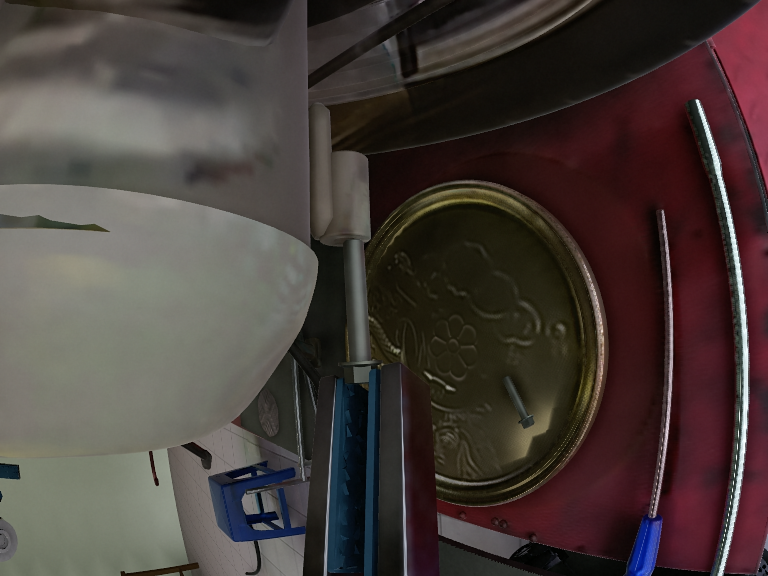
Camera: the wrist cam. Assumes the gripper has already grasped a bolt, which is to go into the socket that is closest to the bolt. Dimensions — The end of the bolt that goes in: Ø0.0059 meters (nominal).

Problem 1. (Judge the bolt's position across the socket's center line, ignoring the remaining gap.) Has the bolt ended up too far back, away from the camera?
No
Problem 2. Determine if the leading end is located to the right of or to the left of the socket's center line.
Right
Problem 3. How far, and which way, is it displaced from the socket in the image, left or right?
2.3 mm right
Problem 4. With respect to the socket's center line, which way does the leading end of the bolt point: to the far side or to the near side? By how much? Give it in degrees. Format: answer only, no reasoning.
Far side, 5°
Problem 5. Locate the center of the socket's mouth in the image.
(345, 240)
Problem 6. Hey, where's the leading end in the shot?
(353, 241)
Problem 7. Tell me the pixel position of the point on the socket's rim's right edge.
(356, 240)
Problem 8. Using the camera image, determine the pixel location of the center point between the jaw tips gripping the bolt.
(375, 384)
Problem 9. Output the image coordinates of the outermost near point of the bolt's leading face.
(353, 237)
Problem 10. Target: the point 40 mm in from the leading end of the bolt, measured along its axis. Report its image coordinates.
(361, 383)
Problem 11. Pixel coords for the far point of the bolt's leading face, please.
(353, 244)
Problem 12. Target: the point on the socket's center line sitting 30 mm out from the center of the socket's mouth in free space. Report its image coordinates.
(350, 344)
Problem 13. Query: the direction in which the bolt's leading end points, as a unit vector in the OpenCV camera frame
[-0.07, -0.98, 0.21]
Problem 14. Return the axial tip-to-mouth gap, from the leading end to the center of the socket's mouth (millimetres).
0.9 mm
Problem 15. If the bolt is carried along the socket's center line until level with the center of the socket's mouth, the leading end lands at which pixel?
(353, 238)
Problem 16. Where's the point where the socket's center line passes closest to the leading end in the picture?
(345, 243)
